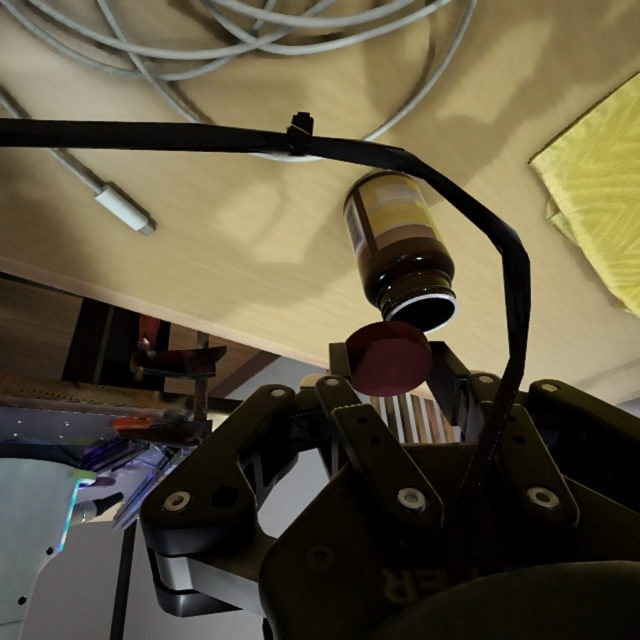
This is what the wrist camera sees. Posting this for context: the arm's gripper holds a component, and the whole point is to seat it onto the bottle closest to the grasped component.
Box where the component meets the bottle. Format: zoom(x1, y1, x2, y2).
zoom(220, 230, 460, 470)
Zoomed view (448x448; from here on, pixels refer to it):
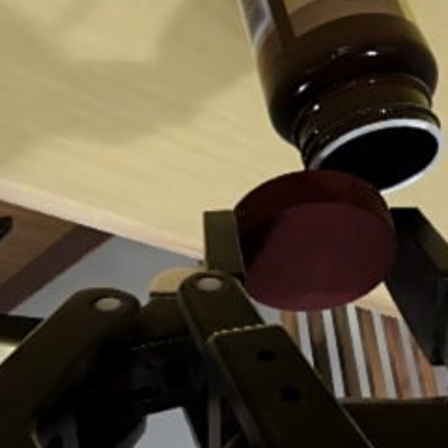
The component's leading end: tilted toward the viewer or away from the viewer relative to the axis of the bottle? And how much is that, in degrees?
Away, 17°
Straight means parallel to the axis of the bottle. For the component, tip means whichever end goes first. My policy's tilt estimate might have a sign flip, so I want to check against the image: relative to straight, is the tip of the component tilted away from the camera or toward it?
The tip is tilted away from the camera.
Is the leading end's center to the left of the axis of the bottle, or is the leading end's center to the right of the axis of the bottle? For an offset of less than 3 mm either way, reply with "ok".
Left
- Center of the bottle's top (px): (376, 163)
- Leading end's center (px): (307, 229)
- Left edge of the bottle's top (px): (309, 184)
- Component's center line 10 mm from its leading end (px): (313, 260)
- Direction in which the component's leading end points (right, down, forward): [-0.01, -0.66, 0.75]
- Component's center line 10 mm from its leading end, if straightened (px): (316, 265)
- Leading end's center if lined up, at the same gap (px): (392, 207)
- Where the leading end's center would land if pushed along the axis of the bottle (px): (295, 186)
